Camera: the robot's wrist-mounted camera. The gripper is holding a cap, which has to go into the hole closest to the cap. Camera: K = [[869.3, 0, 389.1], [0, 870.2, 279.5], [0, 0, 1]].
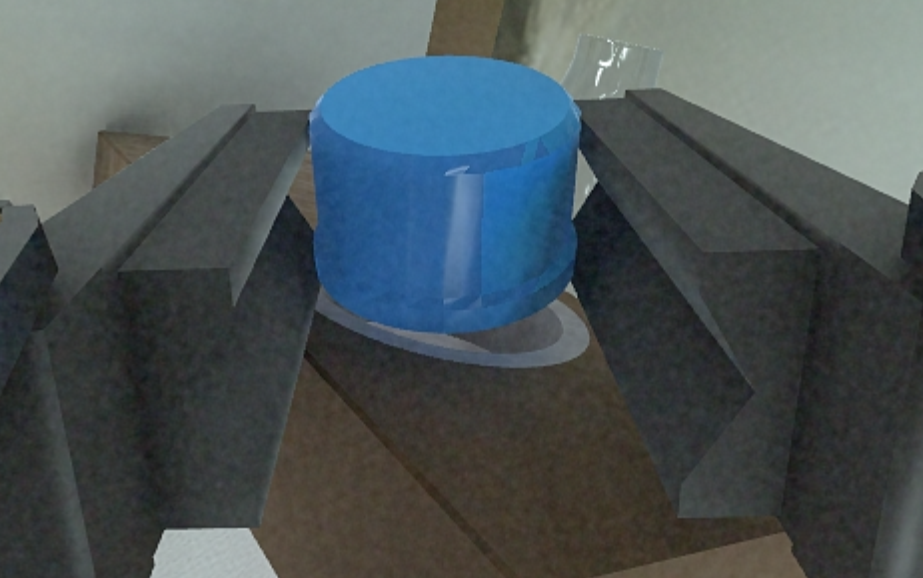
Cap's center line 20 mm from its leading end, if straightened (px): [481, 97]
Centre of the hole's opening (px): [438, 297]
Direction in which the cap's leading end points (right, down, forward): [0.04, 0.82, 0.57]
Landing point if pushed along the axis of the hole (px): [425, 332]
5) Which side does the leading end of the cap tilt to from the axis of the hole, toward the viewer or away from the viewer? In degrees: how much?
Away, 18°
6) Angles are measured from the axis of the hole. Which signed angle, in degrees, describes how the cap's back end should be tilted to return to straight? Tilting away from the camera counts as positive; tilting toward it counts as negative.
+18°
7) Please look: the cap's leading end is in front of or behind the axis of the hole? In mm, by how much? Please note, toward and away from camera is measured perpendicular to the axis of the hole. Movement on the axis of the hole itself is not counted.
In front, 15 mm
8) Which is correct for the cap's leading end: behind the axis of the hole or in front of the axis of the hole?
In front
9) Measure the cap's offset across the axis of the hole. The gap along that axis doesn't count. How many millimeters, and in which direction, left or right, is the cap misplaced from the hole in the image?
1 mm, left
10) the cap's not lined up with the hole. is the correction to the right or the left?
to the right
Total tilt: 21°
